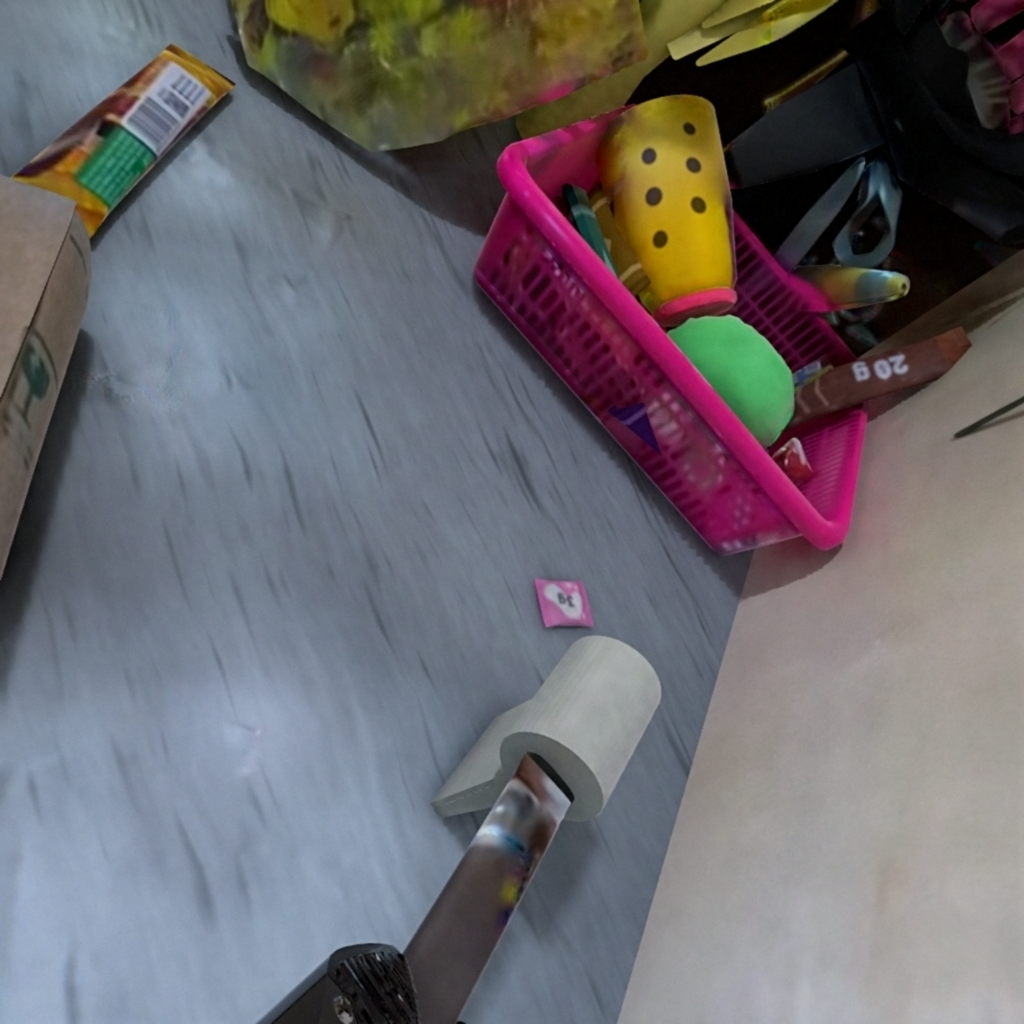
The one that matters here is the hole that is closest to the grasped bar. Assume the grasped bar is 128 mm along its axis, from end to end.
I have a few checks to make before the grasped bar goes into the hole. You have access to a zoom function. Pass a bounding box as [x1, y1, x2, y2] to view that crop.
[340, 650, 710, 1020]
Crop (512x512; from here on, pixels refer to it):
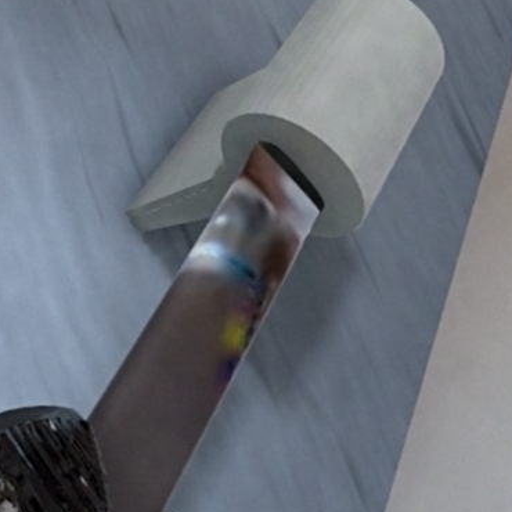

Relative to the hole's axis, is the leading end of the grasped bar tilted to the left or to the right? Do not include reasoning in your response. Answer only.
Left

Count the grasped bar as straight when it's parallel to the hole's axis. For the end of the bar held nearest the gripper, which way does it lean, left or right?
right

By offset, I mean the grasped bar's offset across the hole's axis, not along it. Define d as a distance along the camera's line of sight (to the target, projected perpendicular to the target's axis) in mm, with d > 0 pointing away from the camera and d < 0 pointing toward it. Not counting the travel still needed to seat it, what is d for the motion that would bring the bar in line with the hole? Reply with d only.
4.5

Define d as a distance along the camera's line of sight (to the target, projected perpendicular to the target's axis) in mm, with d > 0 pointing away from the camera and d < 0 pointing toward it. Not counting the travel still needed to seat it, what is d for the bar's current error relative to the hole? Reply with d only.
-4.5
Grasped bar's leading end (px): (288, 176)
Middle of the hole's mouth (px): (290, 176)
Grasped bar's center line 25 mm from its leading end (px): (238, 265)
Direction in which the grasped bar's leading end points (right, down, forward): [0.47, -0.48, 0.74]
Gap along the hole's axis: 3.2 mm
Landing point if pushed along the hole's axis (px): (295, 166)
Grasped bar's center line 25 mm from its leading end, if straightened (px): (234, 262)
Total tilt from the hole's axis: 2 degrees
